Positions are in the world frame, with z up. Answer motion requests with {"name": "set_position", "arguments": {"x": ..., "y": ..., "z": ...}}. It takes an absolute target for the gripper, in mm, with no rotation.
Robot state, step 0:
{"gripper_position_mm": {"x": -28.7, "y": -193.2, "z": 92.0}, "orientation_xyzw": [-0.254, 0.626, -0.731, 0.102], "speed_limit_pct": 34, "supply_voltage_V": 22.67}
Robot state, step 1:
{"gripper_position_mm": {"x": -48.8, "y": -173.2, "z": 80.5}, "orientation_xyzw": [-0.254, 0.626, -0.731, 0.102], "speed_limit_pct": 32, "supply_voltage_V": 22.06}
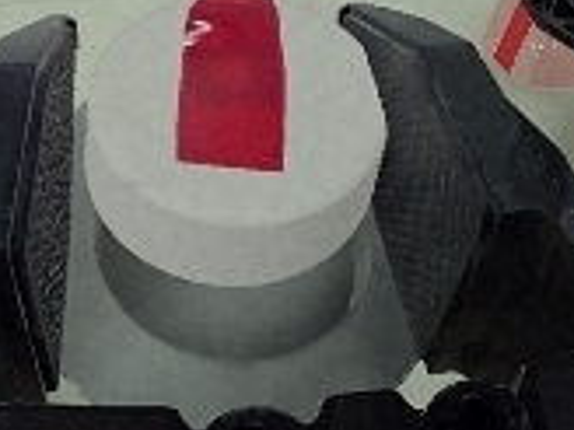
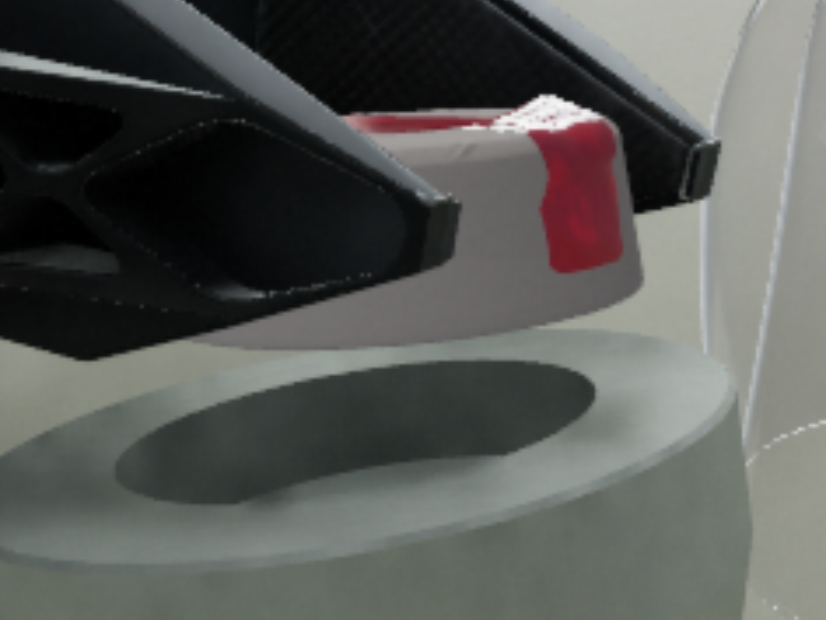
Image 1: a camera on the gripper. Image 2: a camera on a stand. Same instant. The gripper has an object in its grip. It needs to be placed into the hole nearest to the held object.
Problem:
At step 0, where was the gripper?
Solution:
{"x": -28.7, "y": -193.2, "z": 92.0}

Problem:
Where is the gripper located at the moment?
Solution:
{"x": -48.8, "y": -173.2, "z": 80.5}

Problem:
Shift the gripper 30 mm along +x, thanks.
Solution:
{"name": "set_position", "arguments": {"x": -18.8, "y": -173.2, "z": 80.5}}
